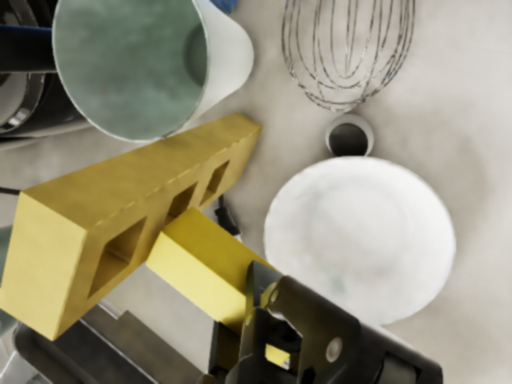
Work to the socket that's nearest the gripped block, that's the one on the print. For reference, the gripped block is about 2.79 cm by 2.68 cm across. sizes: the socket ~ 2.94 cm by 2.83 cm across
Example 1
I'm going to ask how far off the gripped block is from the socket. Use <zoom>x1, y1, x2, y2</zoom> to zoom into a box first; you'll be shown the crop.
<zoom>80, 120, 290, 330</zoom>
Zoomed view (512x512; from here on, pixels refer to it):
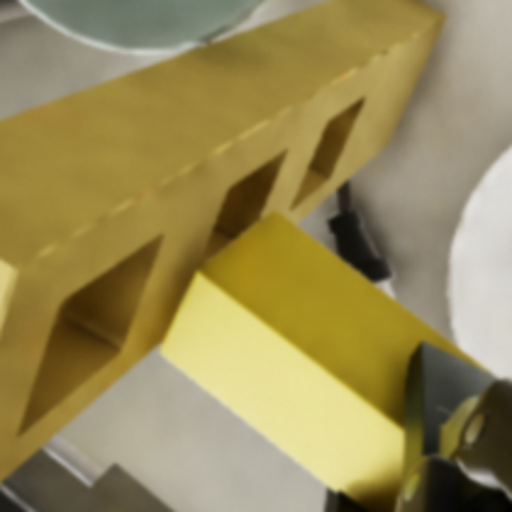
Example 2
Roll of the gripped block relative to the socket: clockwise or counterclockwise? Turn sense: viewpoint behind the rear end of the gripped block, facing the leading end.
counterclockwise
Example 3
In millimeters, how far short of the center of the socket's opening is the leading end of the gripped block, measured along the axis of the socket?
3.5 mm
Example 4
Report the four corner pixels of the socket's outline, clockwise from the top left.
(228, 188), (289, 147), (247, 246), (184, 299)
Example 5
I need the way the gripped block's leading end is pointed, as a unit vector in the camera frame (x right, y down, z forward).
[-0.80, -0.59, 0.11]
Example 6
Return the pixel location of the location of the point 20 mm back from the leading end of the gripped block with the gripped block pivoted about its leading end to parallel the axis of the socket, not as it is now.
(298, 325)
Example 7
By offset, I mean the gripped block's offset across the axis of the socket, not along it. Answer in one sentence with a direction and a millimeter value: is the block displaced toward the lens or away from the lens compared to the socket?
It is displaced 4.6 mm toward the lens.
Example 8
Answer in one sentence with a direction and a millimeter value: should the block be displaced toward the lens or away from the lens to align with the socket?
It should be displaced 4.6 mm away from the lens.
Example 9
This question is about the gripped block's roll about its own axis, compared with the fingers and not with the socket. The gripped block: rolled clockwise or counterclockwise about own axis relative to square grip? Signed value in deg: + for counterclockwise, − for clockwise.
14
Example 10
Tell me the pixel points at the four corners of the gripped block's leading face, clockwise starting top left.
(196, 267), (274, 206), (233, 286), (155, 353)
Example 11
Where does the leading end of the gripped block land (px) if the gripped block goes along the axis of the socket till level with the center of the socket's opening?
(202, 270)
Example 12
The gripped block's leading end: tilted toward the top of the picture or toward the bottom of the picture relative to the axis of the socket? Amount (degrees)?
7 degrees up
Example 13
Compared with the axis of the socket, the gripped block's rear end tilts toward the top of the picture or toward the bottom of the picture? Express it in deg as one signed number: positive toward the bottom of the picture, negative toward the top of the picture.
7
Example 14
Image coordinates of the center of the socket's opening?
(239, 220)
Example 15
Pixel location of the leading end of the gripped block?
(216, 278)
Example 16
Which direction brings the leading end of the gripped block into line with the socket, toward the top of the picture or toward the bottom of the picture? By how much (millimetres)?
12.9 mm up
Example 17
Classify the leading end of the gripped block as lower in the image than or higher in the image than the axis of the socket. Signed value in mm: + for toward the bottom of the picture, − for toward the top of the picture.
12.9
